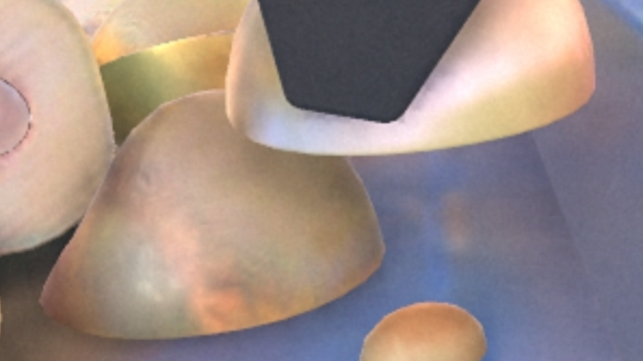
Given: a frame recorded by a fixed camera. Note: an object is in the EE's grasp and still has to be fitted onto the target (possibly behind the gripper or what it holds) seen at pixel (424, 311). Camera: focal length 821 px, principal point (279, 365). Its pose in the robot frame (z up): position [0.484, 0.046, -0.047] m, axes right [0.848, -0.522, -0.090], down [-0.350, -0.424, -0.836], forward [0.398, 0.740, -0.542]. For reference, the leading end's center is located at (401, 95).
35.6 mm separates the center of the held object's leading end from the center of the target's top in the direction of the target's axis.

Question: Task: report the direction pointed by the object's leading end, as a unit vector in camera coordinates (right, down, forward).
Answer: [0.12, 0.83, 0.54]

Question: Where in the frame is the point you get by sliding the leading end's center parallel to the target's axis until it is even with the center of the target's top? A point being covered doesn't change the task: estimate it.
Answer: (403, 296)

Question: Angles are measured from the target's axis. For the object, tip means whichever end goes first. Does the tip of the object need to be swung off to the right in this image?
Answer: No.

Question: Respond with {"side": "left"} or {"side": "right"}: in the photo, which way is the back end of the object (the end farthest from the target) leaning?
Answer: {"side": "left"}

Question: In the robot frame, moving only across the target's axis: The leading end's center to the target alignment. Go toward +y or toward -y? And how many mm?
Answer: -y, 6.3 mm

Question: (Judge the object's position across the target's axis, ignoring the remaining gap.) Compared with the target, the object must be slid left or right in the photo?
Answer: Right

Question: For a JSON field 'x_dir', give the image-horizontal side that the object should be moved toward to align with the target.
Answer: right

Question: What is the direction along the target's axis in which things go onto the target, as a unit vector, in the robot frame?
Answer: [0.00, 0.00, -1.00]

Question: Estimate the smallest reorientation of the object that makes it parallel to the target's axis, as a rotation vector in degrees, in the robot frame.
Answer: [1, 1, 0]

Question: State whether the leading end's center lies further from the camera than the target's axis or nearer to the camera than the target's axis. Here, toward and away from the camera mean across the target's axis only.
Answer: Further

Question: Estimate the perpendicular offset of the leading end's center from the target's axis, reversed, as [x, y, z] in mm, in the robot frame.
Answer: [-0.6, -6.3, 0.0]

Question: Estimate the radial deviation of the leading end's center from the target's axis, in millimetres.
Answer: 6.3 mm
